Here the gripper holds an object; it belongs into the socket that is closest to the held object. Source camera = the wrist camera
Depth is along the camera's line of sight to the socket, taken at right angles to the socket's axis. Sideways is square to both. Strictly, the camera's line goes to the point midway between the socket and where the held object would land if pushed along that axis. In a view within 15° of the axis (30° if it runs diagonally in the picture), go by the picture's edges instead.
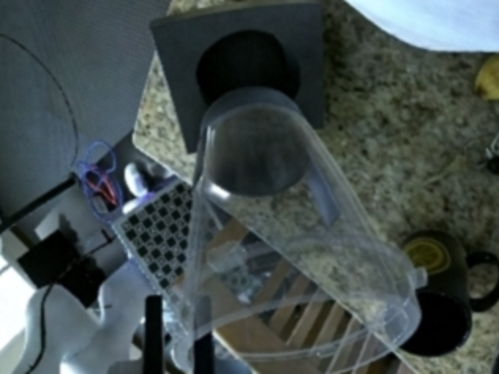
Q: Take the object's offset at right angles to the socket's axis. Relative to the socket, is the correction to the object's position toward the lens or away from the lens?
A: Toward the lens
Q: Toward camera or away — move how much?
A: 23.6 mm toward the camera.
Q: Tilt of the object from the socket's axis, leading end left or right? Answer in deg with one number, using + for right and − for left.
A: 6
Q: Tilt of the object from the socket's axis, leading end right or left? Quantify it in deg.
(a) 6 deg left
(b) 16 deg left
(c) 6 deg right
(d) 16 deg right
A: c
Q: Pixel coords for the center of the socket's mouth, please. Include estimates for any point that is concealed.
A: (250,78)
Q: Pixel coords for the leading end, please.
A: (252,131)
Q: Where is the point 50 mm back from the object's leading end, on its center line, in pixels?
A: (264,174)
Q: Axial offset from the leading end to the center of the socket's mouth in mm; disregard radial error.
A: Can't tell exactly at this size: roughly 15 to 41 mm. A closer look would settle it.
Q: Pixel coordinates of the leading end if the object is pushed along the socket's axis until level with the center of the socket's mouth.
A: (243,114)
